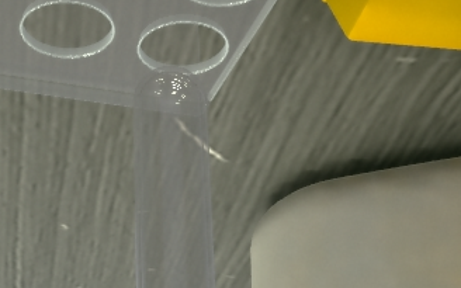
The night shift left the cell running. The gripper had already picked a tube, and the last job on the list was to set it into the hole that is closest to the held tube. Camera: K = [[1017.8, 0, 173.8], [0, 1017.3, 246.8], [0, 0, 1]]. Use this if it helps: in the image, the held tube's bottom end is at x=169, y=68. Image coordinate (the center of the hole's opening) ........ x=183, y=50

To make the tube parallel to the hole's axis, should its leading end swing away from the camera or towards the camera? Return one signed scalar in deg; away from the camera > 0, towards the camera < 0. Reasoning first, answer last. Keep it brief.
Leading end at x=169, y=68
30 mm back along its center line: x=174, y=254
If it were straight, that would be at x=175, y=242
The difference has a component of 14.6 px away from the camera
At about 2.74 px/mm, that's 14.6 / 2.74 = 5.3 mm
Its back end leans asin(5.3 / 30) = 10° that way, so its leading end points towards the camera
So: 10

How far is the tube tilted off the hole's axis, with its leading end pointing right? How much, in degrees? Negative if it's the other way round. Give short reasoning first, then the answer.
Leading end at x=169, y=68
30 mm back along its center line: x=174, y=254
If it were straight, that would be at x=175, y=242
The difference has a component of 1.4 px left
At about 6.77 px/mm, that's 1.4 / 6.77 = 0.2 mm
Its back end leans asin(0.2 / 30) = 0° that way
So: 0

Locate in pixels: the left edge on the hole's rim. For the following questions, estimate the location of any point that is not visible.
x=139, y=51

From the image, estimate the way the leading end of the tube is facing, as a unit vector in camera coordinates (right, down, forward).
[-0.03, -0.97, 0.24]

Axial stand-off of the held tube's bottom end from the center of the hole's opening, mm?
3.4 mm

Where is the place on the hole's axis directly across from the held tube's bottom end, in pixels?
x=183, y=67

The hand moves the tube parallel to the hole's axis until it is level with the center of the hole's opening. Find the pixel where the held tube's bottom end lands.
x=168, y=50
